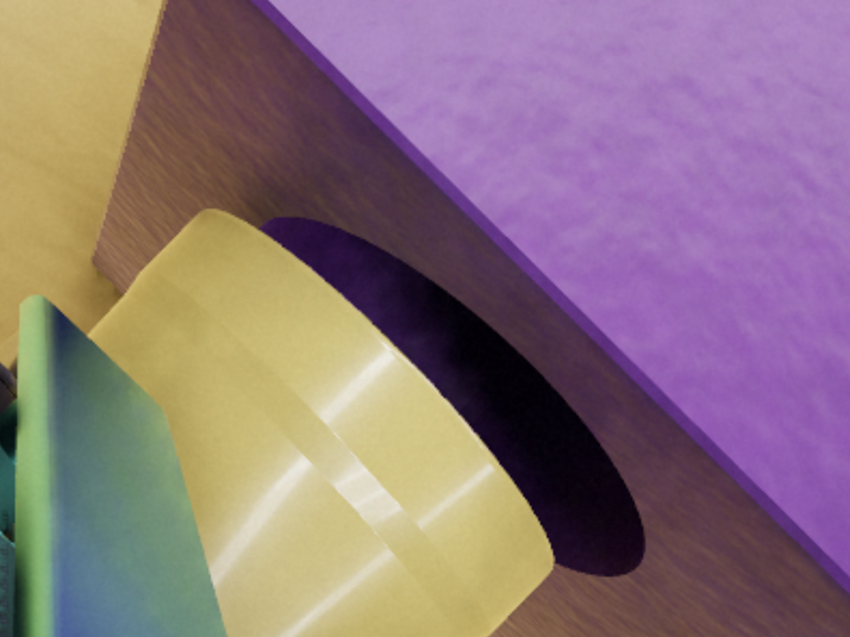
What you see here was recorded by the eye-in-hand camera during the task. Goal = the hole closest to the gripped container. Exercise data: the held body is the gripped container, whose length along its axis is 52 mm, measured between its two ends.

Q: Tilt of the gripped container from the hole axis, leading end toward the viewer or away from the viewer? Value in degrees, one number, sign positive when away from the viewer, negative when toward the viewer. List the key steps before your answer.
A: If it were straight, the gripped container would be seen about 74° from end-on
It's seen about 81° from end-on
Its back end leans 81 - 74 = 7° away from the viewer, so its leading end points toward the viewer
Answer: -7
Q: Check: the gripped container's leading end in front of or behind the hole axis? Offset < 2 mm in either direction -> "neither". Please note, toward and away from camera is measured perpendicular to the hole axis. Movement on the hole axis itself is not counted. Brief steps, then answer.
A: Leading end at (367, 390), hole at (432, 402)
Gap along the axis ≈ 5.3 mm
Pushed straight in, it lands at (404, 349)
Its miss has a component of 20.1 px toward the viewer
Scale that way ≈ 3.2 px/mm
Offset = 20.1 / 3.2 = 6.3 mm
Answer: In front
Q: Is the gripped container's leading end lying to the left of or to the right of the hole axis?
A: Left
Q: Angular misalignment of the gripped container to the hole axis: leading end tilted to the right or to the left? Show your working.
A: Leading end at (367, 390)
10 mm back along its center line: (290, 467)
If it were straight, that would be at (295, 470)
The difference has a component of 5.6 px to the left
At about 11.22 px/mm, that's 5.6 / 11.22 = 0.5 mm
Its back end leans asin(0.5 / 10) = 3° that way, so its leading end points to the right
Answer: Right
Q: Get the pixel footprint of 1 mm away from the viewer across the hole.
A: 3.1
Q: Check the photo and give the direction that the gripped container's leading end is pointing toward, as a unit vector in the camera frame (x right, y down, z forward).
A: [0.71, -0.66, 0.25]
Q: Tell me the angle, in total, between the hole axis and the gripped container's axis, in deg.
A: 7°
